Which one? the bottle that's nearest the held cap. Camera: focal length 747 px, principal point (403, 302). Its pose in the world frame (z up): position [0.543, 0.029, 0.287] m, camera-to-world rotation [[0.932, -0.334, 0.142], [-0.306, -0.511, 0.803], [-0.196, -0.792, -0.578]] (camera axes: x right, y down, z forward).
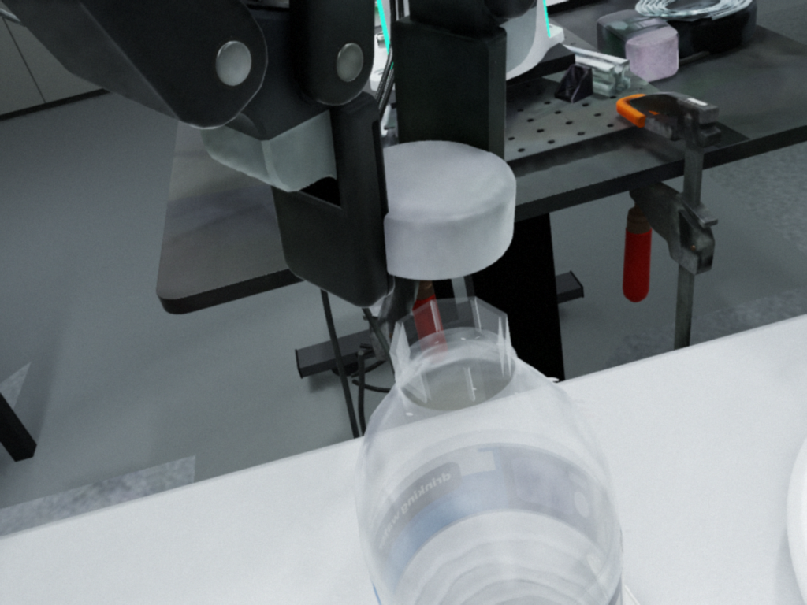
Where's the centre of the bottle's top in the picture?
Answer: (447, 333)
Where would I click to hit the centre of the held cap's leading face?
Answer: (431, 234)
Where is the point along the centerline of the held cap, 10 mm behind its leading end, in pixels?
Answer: (430, 186)
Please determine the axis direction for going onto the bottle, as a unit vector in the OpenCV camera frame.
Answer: [0.20, 0.79, 0.58]
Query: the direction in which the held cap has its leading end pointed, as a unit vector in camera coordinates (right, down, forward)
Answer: [0.03, 0.78, 0.62]
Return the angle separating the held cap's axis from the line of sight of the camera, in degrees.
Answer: 57
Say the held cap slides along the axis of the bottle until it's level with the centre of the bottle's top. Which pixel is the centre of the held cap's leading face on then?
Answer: (449, 324)
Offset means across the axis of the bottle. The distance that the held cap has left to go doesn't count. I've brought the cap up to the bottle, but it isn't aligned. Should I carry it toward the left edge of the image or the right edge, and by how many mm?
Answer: The left edge, 0.7 mm
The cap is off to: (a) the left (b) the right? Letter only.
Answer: b
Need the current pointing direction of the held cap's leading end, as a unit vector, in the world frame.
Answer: [-0.14, 0.09, -0.99]
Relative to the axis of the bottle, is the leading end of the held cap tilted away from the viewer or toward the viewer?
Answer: Away
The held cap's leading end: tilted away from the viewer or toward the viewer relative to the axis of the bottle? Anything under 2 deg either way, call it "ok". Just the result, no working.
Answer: Away
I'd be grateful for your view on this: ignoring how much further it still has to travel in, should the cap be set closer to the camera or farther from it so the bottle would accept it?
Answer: closer
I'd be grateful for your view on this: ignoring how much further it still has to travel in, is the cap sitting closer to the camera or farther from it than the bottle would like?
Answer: farther
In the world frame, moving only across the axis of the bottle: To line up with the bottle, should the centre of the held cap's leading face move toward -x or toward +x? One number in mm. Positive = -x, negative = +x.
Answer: 1.3
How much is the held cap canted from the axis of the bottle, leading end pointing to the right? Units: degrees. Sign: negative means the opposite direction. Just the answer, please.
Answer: -9
